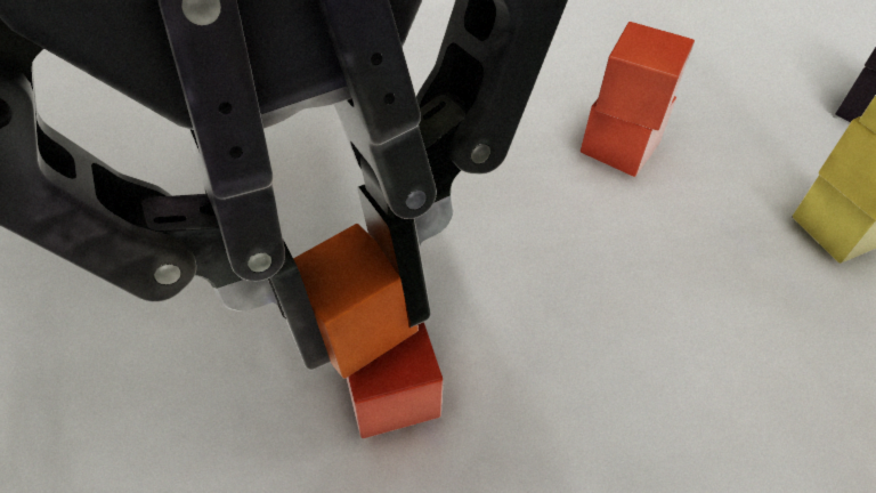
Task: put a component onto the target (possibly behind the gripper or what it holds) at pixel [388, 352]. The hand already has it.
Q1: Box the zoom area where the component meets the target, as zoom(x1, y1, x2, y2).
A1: zoom(220, 183, 530, 493)
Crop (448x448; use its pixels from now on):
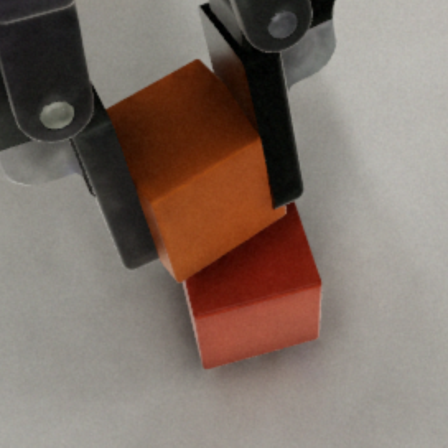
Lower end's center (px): (199, 209)
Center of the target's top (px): (243, 244)
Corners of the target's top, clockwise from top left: (166, 206), (288, 177), (324, 284), (193, 319)
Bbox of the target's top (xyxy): [166, 177, 324, 319]
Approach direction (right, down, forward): [-0.02, 0.62, 0.78]
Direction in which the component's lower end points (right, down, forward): [0.08, 0.69, 0.72]
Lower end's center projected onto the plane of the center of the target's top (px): (201, 217)

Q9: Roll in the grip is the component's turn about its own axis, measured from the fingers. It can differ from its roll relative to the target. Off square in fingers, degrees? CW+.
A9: -11°

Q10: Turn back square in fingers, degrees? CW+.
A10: +11°

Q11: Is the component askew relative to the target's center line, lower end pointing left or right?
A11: Right

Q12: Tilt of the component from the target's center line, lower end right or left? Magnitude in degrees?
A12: Right, 5°

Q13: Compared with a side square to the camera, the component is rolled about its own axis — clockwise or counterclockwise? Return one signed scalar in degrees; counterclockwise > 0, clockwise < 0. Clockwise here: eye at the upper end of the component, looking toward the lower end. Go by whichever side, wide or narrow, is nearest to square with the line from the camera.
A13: +21

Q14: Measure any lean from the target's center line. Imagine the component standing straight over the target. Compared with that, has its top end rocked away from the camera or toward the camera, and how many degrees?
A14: Away from the camera, 6 degrees.

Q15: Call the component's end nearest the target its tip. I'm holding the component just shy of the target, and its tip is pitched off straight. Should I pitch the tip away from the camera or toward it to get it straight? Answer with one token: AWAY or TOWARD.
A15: AWAY

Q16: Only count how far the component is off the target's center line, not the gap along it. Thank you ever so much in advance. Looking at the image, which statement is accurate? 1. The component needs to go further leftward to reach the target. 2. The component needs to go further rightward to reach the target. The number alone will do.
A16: 2

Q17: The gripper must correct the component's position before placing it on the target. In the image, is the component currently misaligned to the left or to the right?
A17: To the left

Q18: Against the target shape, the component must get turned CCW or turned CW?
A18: CW

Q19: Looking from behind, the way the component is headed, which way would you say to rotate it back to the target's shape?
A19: Clockwise.

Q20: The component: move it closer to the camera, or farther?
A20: Closer
